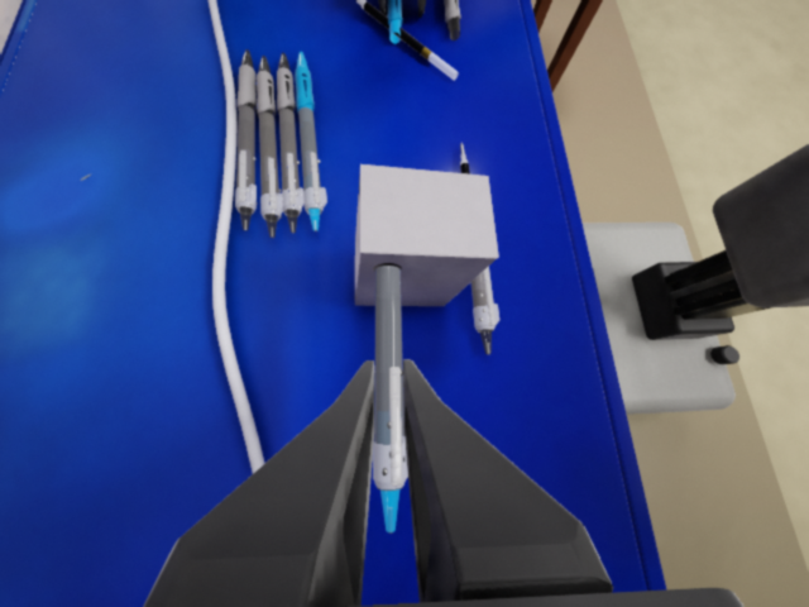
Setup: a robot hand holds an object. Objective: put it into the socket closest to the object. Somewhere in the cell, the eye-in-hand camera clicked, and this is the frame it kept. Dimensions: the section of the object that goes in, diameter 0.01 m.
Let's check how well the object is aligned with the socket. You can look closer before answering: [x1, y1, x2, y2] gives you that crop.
[310, 250, 440, 380]
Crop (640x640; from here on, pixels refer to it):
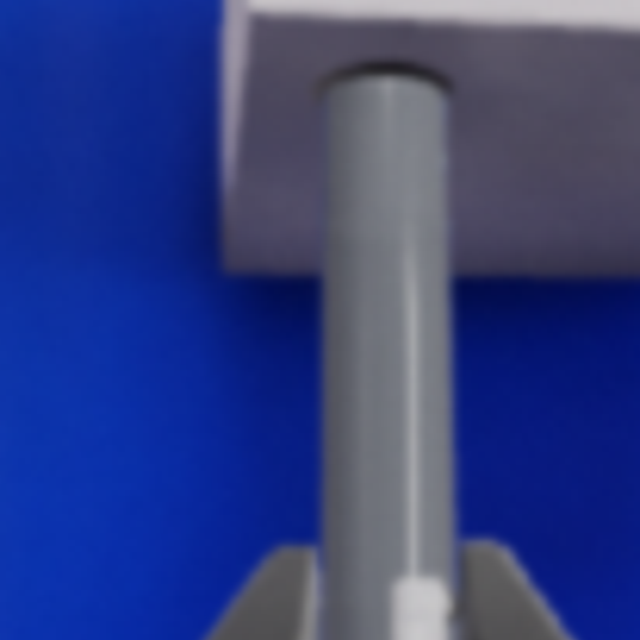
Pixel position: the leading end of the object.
(383, 97)
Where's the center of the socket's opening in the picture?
(382, 91)
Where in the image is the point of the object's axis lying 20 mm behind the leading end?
(386, 341)
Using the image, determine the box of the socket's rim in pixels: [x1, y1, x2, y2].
[311, 62, 452, 117]
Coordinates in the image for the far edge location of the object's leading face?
(384, 119)
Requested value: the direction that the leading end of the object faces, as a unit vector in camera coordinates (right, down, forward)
[-0.03, -0.97, 0.26]
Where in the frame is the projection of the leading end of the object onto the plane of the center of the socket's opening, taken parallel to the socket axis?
(383, 79)
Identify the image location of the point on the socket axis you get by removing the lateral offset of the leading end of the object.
(382, 109)
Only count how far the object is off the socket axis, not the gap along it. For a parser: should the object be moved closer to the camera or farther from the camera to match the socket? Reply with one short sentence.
It should be moved farther from the camera.
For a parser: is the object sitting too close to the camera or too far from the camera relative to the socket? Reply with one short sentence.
It is too close to the camera.
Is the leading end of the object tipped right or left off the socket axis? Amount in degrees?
1° right
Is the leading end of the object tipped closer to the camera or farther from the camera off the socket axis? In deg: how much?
1° closer
